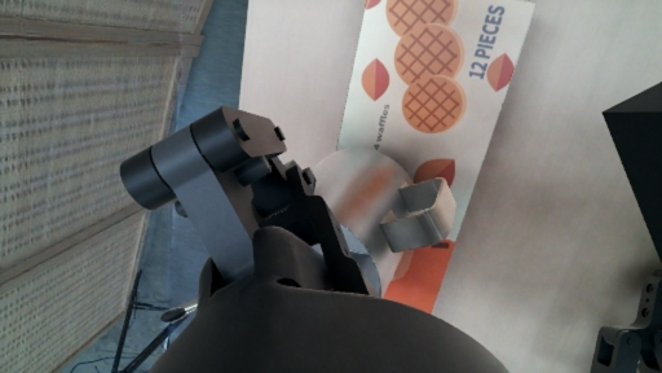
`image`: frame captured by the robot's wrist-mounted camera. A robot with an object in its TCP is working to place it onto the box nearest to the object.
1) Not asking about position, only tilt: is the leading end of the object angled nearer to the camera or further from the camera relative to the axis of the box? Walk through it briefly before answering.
Leading end at (360, 204)
30 mm back along its center line: (345, 225)
If it were straight, that would be at (351, 223)
The difference has a component of 4.3 px further from the camera
At about 1.67 px/mm, that's 4.3 / 1.67 = 2.6 mm
Its back end leans asin(2.6 / 30) = 5° that way, so its leading end points nearer to the camera
Answer: nearer
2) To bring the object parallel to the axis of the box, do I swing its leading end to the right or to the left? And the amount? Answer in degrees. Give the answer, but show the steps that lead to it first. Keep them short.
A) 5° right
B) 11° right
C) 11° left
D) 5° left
Leading end at (360, 204)
30 mm back along its center line: (345, 225)
If it were straight, that would be at (351, 223)
The difference has a component of 4.7 px to the left
At about 1.85 px/mm, that's 4.7 / 1.85 = 2.5 mm
Its back end leans asin(2.5 / 30) = 5° that way, so its leading end points to the right
Answer: D
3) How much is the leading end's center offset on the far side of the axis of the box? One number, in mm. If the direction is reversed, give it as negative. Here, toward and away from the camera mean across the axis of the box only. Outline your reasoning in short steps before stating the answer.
Leading end at (360, 204), box at (398, 186)
Gap along the axis ≈ 11.7 mm
Pushed straight on, it lands at (364, 197)
Its miss has a component of 23.2 px further from the camera
Scale that way ≈ 1.5 px/mm
Offset = 23.2 / 1.5 = 15.5 mm
Answer: +15.5
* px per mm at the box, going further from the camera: 1.5
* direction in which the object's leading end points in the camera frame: [0.35, -0.35, 0.87]
